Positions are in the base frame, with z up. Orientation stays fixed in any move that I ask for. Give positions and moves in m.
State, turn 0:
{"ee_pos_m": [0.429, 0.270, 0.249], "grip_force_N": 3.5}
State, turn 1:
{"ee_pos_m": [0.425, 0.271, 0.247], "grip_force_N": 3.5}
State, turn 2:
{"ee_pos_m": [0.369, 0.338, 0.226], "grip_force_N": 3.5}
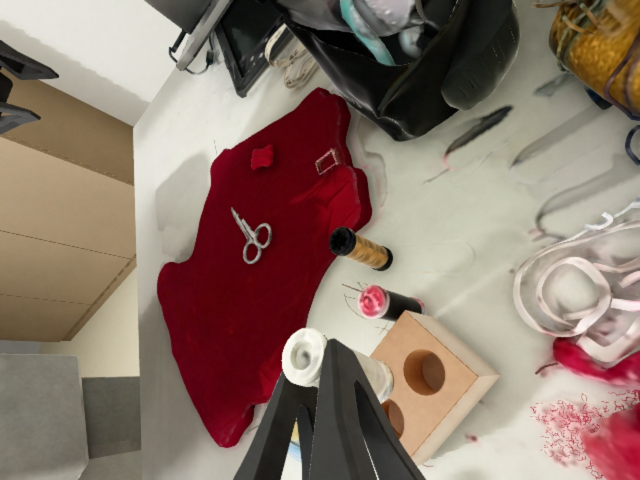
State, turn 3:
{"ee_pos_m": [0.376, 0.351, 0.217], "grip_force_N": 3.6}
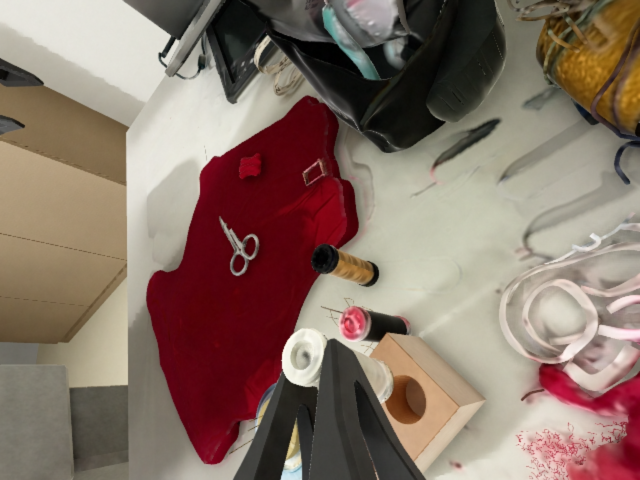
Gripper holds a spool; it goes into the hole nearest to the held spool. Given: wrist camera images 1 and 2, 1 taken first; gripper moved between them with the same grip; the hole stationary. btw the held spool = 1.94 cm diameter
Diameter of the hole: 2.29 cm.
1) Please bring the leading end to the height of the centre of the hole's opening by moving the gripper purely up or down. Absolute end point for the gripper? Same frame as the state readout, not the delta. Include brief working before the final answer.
Now at [0.376, 0.351, 0.217]
Move by [0.000, 0.000, -0.025]
x: 0.376 + 0.000 = 0.376
y: 0.351 + 0.000 = 0.351
z: 0.217 - 0.025 = 0.192
=> [0.376, 0.351, 0.192]

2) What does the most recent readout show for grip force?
3.6 N

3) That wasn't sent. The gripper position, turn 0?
[0.429, 0.270, 0.249]

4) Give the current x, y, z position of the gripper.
[0.376, 0.351, 0.217]
